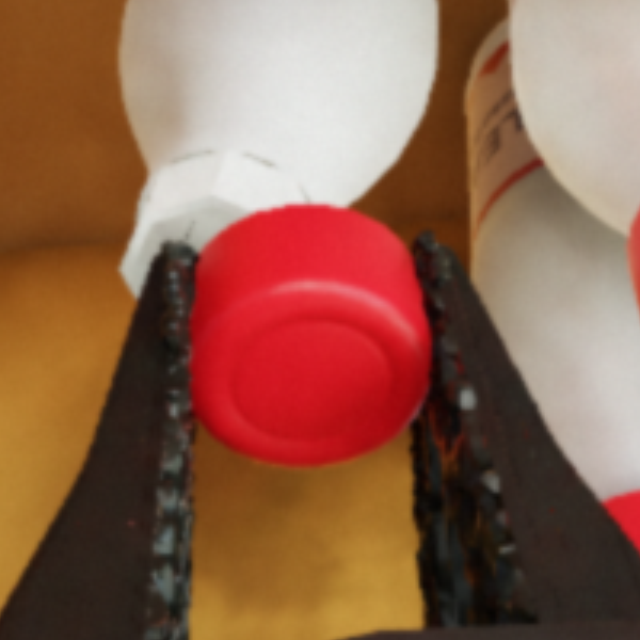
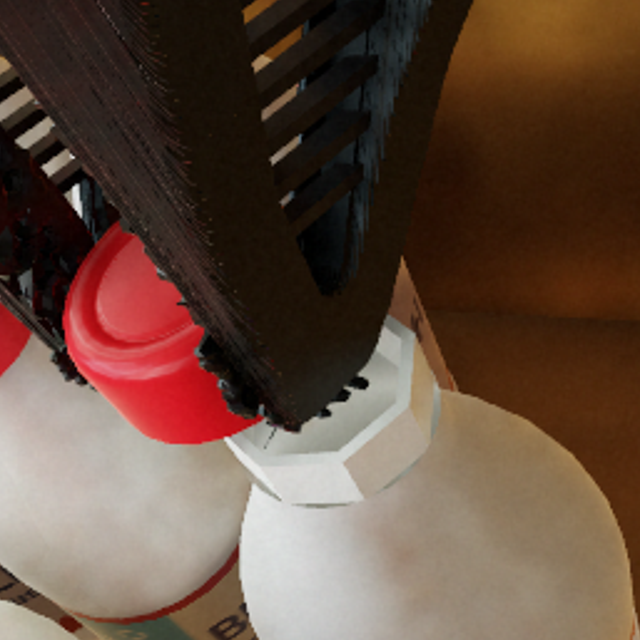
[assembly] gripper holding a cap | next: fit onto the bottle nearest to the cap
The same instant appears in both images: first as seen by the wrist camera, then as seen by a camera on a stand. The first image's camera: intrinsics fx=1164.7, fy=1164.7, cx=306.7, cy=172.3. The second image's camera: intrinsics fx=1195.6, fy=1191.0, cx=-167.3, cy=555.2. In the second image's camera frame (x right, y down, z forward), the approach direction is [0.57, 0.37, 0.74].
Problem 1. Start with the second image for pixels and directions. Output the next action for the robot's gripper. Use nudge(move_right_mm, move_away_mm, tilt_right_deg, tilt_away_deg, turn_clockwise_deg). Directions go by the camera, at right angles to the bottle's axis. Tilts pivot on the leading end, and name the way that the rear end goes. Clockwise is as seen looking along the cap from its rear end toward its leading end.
nudge(6.1, -9.5, 5, -8, 0)
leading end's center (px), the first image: [302, 303]
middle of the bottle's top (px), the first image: [214, 276]
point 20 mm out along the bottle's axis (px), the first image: [183, 385]
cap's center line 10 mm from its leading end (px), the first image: [307, 358]
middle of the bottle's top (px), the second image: [309, 379]
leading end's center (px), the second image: [220, 340]
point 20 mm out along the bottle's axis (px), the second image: [257, 290]
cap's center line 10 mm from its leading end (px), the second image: [181, 294]
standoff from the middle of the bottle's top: 3 mm
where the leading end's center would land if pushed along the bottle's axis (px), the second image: [228, 353]
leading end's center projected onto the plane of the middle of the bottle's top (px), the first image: [304, 287]
